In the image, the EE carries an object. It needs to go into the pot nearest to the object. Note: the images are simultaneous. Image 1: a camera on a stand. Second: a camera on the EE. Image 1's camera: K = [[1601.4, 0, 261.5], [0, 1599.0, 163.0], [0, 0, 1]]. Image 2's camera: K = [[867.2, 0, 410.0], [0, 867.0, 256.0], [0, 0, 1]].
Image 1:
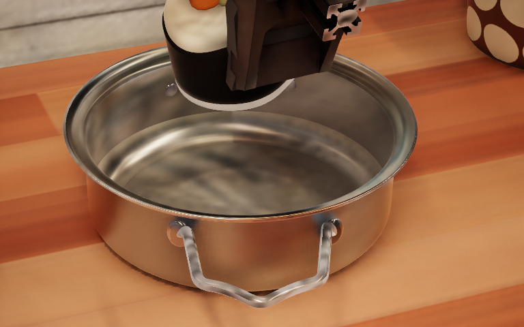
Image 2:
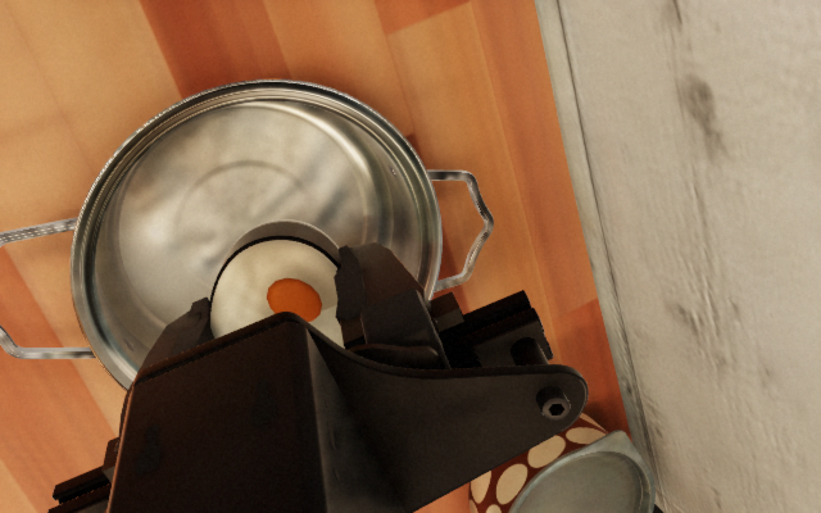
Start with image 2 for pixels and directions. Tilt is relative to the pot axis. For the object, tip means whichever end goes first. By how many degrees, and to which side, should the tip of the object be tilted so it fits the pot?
16° to the left
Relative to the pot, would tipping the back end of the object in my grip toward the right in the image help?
Yes
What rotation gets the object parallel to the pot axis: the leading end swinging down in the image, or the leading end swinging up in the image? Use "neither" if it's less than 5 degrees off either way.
up
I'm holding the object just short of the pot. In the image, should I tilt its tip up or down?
Up
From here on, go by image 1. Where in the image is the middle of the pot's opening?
[240, 119]
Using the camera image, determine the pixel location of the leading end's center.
[243, 65]
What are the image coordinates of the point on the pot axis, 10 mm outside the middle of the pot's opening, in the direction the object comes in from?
[240, 88]
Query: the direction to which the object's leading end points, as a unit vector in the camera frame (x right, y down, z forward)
[0.12, 0.65, 0.75]
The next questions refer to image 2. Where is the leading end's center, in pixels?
[292, 293]
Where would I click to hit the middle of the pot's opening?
[270, 267]
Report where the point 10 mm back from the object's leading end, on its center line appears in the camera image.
[290, 304]
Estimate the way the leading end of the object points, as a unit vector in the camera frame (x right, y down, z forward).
[-0.10, -0.23, 0.97]
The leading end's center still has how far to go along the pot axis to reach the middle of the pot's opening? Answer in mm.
16 mm
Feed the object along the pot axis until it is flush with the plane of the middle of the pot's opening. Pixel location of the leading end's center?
[276, 269]
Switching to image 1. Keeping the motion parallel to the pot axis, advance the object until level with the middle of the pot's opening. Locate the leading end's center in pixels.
[242, 117]
